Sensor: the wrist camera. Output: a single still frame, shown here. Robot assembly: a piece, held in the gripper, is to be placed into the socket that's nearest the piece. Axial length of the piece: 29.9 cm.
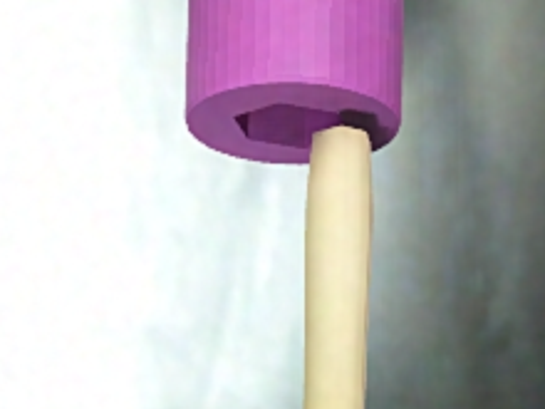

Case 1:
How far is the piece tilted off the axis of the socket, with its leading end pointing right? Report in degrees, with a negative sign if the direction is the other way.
0
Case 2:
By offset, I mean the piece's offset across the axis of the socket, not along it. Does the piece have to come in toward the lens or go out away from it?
out
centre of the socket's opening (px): [292, 126]
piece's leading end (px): [342, 125]
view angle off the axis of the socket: 68°
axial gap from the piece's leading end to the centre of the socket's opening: 2 mm
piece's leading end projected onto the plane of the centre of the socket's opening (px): [342, 107]
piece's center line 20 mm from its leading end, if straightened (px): [337, 326]
